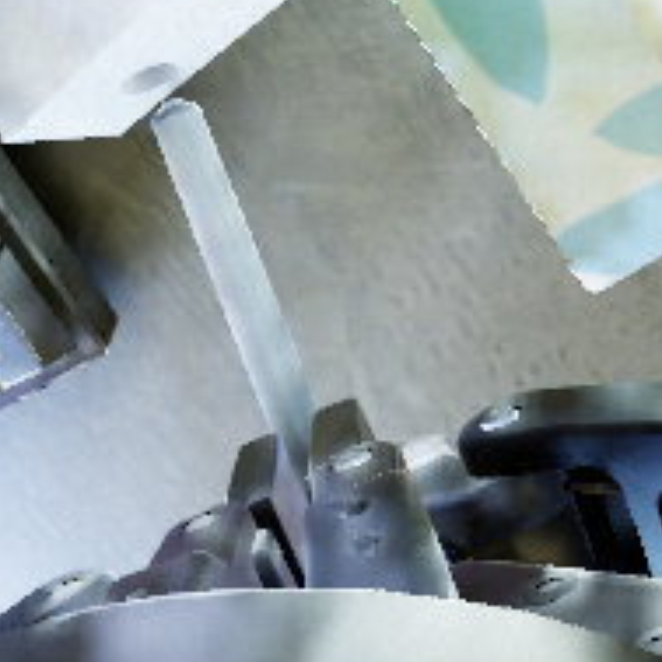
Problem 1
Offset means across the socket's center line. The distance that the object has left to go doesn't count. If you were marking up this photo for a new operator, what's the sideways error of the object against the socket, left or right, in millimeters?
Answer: Right, 2 mm
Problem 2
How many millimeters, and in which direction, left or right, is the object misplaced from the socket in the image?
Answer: 2 mm, right
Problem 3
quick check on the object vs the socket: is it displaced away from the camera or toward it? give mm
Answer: away from the camera, 9 mm
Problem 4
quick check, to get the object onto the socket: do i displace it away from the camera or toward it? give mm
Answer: toward the camera, 9 mm
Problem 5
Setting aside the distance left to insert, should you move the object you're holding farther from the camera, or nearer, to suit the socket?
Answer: Nearer
